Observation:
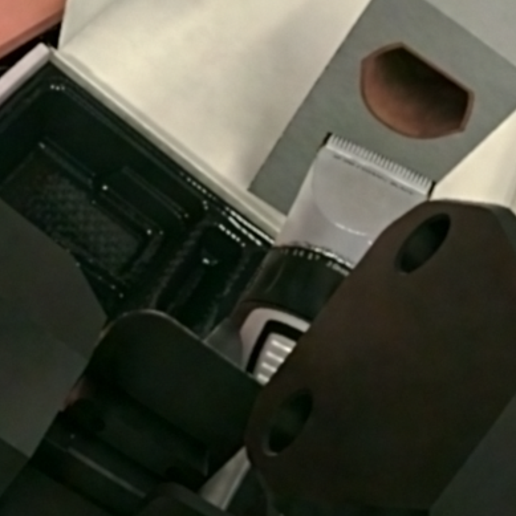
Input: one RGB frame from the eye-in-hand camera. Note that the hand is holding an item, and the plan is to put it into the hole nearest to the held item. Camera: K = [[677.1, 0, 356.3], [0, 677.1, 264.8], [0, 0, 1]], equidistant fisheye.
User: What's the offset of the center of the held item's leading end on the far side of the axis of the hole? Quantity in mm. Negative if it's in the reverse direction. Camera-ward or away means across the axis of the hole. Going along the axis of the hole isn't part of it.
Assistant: 4.6
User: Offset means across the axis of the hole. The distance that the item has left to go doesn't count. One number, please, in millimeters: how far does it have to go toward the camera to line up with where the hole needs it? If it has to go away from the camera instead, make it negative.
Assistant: +4.6 mm
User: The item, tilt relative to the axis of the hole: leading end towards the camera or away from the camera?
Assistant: towards
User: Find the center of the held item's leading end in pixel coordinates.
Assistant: (383, 155)
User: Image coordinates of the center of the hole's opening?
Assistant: (413, 94)
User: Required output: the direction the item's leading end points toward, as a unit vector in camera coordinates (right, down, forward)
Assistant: [0.36, -0.77, 0.53]
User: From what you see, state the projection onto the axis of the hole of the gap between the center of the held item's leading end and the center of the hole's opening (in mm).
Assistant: 31.9 mm
